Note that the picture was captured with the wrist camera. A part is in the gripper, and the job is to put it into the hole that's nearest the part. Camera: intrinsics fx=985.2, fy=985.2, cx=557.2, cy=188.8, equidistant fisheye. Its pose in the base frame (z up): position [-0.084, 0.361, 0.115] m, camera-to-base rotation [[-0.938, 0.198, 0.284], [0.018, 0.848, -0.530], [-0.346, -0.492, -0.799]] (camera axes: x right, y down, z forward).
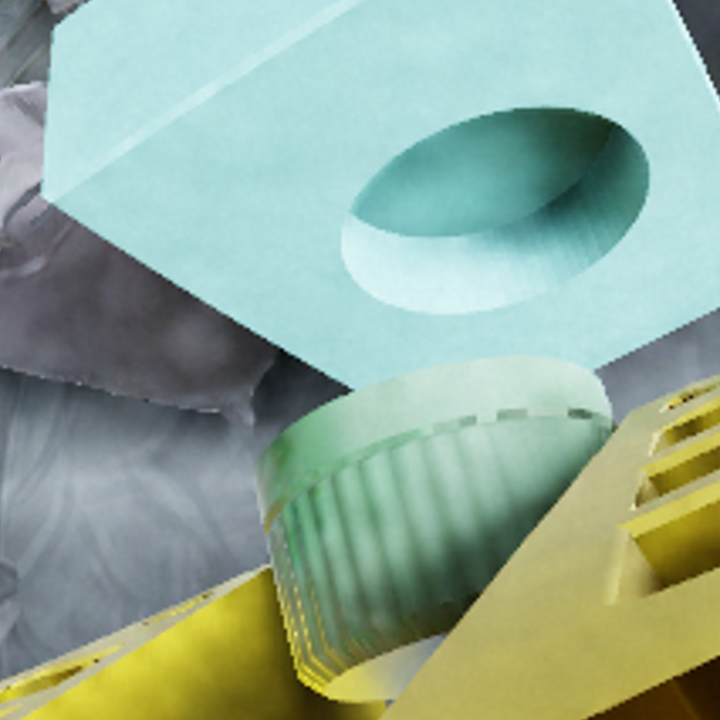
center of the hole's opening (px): (499, 221)
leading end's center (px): (432, 449)
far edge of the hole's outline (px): (516, 302)
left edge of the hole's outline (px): (346, 266)
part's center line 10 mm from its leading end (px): (468, 565)
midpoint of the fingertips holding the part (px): (488, 532)
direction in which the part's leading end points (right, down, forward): [-0.32, -0.77, 0.55]
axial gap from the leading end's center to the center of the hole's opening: 22.0 mm
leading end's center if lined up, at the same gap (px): (571, 425)
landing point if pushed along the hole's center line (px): (376, 233)

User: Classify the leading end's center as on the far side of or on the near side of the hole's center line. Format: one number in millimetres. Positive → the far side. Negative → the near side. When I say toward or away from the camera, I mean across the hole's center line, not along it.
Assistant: -3.6

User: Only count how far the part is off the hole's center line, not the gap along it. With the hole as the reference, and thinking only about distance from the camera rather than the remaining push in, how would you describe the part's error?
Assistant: Closer to the camera than the target

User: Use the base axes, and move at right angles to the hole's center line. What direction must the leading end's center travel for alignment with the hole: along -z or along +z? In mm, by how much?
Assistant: 6.8 mm -z

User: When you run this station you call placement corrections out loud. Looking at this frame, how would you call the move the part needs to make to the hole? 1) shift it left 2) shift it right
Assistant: 2

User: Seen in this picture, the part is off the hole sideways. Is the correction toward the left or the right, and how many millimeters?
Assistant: Toward the right, 11.3 mm

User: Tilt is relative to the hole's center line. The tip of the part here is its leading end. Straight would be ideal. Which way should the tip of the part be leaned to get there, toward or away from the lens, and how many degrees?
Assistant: Away from the lens, 2°

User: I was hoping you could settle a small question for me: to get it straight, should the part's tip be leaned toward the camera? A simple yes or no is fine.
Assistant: No

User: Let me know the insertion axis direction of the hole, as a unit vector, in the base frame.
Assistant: [0.30, -0.95, 0.00]

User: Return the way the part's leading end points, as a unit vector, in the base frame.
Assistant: [0.30, -0.95, 0.05]

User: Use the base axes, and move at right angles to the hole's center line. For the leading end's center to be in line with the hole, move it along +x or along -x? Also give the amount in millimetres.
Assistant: 9.3 mm -x

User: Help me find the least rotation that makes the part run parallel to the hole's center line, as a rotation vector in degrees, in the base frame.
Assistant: [2, 1, 0]

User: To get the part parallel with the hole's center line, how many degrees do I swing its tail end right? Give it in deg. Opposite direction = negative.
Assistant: -1
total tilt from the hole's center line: 3°
